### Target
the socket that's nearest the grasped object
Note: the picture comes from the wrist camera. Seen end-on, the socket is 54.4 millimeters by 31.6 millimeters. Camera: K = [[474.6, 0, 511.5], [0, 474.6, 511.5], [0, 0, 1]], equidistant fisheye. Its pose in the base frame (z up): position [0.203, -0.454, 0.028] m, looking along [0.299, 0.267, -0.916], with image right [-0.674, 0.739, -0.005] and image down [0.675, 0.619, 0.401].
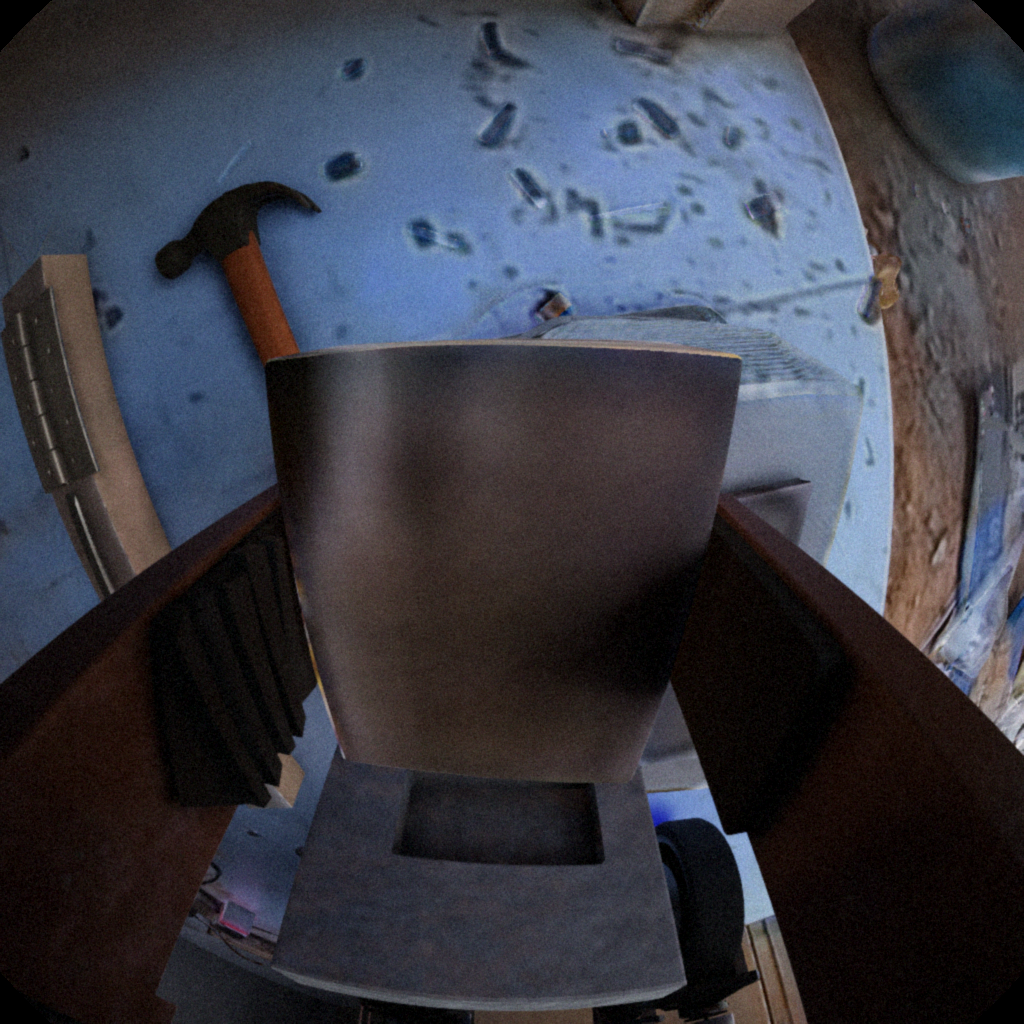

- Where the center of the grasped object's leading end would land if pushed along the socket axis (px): (492,845)
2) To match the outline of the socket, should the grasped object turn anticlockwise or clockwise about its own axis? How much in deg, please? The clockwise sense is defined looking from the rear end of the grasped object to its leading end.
1° anticlockwise
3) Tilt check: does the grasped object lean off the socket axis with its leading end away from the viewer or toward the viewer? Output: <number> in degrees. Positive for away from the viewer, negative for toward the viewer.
-1
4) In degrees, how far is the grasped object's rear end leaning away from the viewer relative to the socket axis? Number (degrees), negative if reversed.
1
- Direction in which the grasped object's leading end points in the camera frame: [-0.04, 0.92, 0.39]
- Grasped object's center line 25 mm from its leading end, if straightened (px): (491,623)
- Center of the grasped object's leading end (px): (491,728)
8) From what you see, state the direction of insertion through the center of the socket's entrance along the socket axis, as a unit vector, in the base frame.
[0.76, 0.65, 0.00]
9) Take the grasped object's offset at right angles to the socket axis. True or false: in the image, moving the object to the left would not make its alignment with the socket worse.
False
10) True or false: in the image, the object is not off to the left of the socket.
False
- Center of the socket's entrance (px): (498,816)
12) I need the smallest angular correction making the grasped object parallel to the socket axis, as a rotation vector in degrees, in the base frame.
[0, 0, 1]
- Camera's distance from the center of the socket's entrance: 13.7 cm
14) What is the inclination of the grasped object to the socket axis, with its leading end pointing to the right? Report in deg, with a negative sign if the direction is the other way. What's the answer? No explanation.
-1
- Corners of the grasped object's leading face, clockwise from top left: (379,672), (611,682), (633,784), (346,771)
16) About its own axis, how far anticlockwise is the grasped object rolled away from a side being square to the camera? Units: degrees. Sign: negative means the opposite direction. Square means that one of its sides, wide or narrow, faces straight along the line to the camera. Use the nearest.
-2
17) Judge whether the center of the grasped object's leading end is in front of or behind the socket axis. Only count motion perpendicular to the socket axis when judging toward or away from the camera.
In front
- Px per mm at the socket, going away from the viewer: 3.0
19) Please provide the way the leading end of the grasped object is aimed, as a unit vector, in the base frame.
[0.76, 0.65, 0.01]
